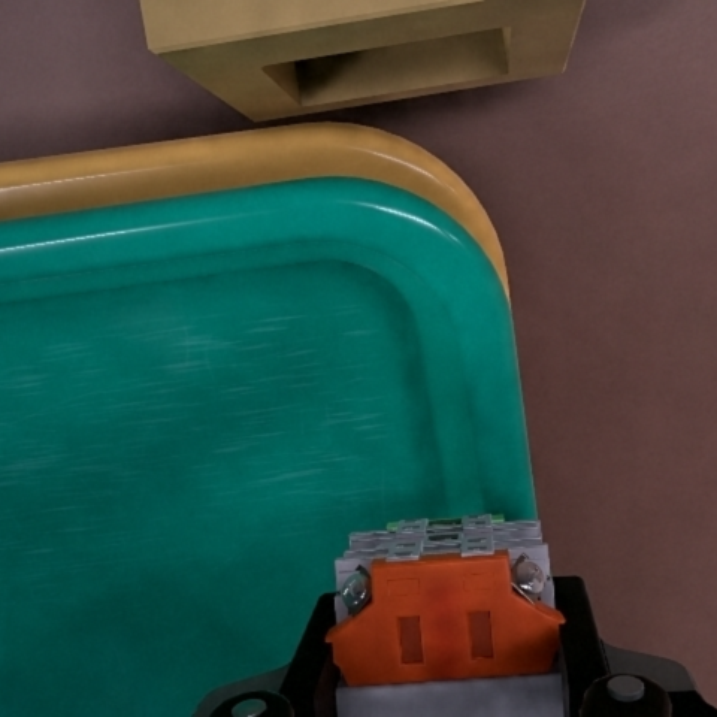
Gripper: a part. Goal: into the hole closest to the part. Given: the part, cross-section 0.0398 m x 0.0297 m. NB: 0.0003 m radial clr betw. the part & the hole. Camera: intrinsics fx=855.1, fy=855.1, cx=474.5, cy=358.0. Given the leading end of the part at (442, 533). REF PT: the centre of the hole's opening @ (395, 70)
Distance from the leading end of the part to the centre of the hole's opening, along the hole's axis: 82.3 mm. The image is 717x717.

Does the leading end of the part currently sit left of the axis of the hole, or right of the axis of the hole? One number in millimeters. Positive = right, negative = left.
-4.1
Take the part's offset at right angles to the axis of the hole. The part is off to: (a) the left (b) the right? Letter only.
a
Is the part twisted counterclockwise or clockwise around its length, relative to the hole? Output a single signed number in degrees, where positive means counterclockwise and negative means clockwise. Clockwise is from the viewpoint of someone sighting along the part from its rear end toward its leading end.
-1.6
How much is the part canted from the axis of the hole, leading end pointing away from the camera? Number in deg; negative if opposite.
0.9
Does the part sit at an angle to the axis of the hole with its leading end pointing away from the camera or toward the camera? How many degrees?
Away, 0.9 deg
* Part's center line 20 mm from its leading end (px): (451, 641)
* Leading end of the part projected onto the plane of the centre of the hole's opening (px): (371, 71)
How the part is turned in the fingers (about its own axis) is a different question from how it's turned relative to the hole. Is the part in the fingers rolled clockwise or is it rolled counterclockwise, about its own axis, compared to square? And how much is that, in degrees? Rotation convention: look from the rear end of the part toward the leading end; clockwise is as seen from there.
Clockwise, 1.1 deg
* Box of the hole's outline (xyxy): [258, 26, 510, 107]
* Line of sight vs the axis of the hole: 75.3 deg
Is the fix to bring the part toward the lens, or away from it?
Away from the lens, 1.6 mm.
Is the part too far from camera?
No
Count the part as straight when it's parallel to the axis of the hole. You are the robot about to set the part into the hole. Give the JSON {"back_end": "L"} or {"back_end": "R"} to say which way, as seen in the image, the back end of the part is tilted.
{"back_end": "L"}
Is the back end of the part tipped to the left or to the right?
left
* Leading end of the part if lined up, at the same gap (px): (464, 527)
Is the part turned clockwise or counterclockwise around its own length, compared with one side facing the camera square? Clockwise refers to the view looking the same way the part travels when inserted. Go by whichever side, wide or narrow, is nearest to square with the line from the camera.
Counterclockwise
